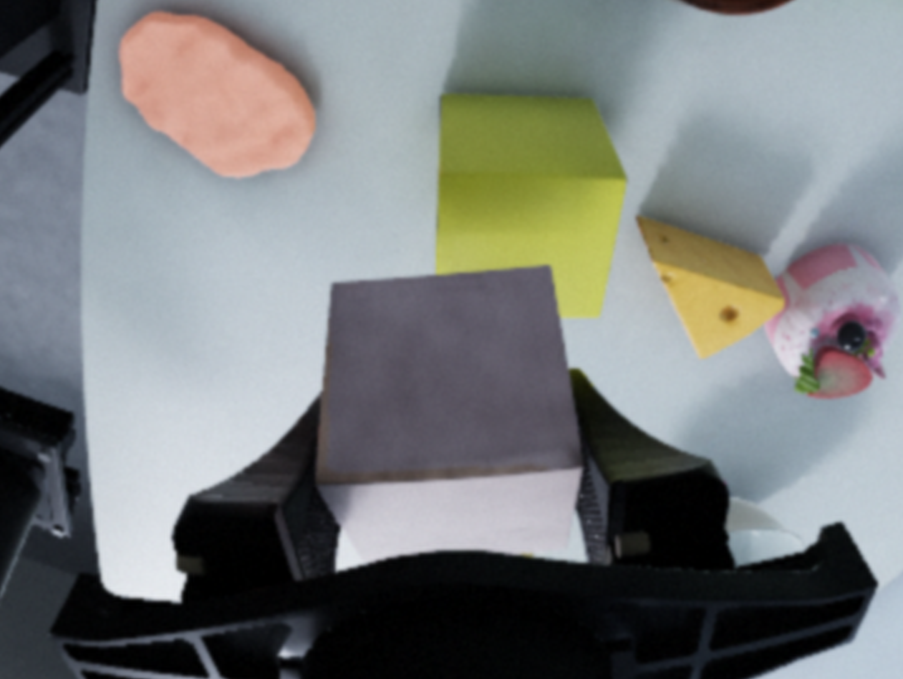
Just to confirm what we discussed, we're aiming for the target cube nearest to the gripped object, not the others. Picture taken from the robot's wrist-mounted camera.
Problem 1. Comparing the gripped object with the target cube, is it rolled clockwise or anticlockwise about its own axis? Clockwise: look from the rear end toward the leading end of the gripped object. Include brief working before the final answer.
Across its leading end, its midline runs from (350, 343) to (548, 328)
Matched to the target cube, that would run from (349, 336) to (547, 334)
So it's rolled about 7° anticlockwise
So: Anticlockwise
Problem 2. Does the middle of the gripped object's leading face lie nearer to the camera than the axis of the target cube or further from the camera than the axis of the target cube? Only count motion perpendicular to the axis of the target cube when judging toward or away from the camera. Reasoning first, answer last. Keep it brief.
Leading end at (449, 336), target cube at (527, 252)
Gap along the axis ≈ 33.0 mm
Pushed straight on, it lands at (448, 268)
Its miss has a component of 9.6 px further from the camera
Scale that way ≈ 2.38 px/mm
Offset = 9.6 / 2.38 = 4.0 mm
So: Further
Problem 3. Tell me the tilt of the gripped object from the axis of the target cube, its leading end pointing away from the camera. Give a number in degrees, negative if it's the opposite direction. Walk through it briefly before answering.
Leading end at (449, 336)
50 mm back along its center line: (455, 491)
If it were straight, that would be at (449, 472)
The difference has a component of 21.8 px further from the camera
At about 2.21 px/mm, that's 21.8 / 2.21 = 9.9 mm
Its rear end leans asin(9.9 / 50) = 11° that way, so its leading end points nearer to the camera
So: -11
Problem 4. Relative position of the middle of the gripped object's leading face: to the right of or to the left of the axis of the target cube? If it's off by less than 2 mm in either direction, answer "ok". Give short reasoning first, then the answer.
Leading end at (449, 336), target cube at (527, 252)
Gap along the axis ≈ 33.0 mm
Pushed straight on, it lands at (448, 268)
Its miss has a component of 79.7 px to the left
Scale that way ≈ 3.01 px/mm
Offset = 79.7 / 3.01 = 26.5 mm
So: Left
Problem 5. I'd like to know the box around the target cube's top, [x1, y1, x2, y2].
[434, 172, 629, 319]
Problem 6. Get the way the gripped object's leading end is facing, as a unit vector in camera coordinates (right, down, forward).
[-0.02, -0.67, 0.74]
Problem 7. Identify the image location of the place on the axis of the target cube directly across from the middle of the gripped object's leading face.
(537, 319)
